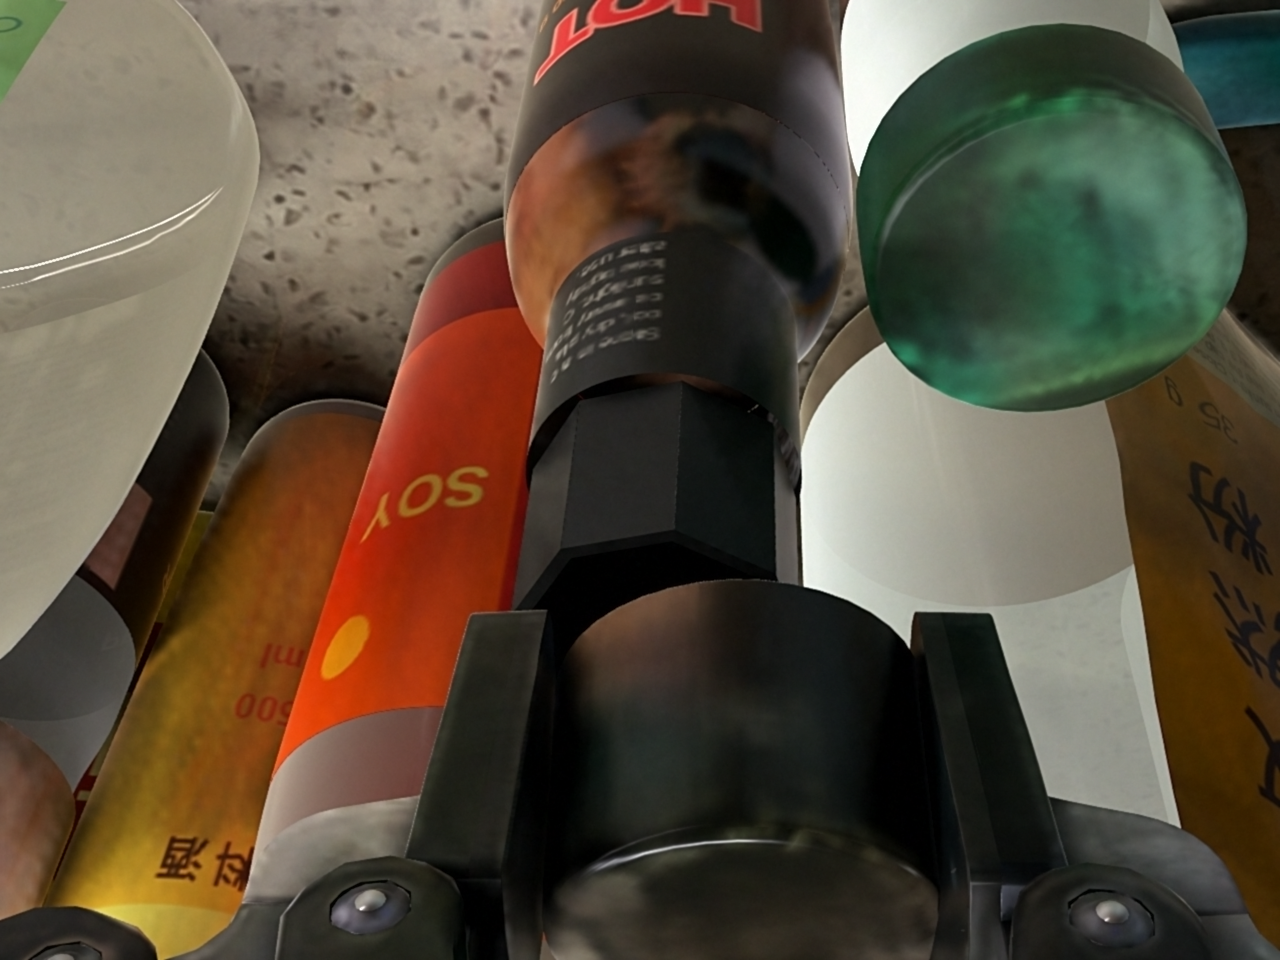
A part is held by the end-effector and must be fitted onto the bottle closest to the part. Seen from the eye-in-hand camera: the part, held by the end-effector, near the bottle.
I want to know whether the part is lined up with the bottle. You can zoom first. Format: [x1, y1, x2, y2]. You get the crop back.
[340, 210, 1090, 960]
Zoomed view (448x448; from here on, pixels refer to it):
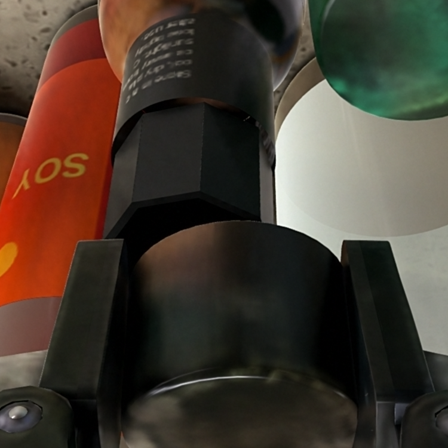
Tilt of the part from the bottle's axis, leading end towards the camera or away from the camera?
towards
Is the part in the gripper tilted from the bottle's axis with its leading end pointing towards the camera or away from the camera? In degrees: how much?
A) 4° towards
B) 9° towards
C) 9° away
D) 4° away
A
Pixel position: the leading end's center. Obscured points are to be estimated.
(237, 289)
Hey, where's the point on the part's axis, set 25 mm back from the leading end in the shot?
(240, 440)
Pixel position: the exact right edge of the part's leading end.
(347, 291)
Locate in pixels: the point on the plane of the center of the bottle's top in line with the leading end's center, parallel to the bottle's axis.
(237, 250)
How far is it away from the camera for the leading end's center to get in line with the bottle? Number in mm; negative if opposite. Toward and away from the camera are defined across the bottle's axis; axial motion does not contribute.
+0.7
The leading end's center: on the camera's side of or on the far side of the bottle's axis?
camera's side
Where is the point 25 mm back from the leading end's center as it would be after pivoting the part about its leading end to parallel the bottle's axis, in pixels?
(236, 433)
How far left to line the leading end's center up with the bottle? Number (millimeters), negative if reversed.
+8.0
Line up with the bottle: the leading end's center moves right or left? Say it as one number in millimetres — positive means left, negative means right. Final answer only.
+8.0
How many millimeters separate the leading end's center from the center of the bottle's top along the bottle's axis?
7.9 mm
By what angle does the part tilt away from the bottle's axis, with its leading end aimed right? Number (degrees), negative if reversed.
-1
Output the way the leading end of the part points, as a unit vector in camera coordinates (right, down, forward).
[0.03, -0.72, 0.69]
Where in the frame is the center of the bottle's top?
(188, 252)
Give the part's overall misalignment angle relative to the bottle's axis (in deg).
4°
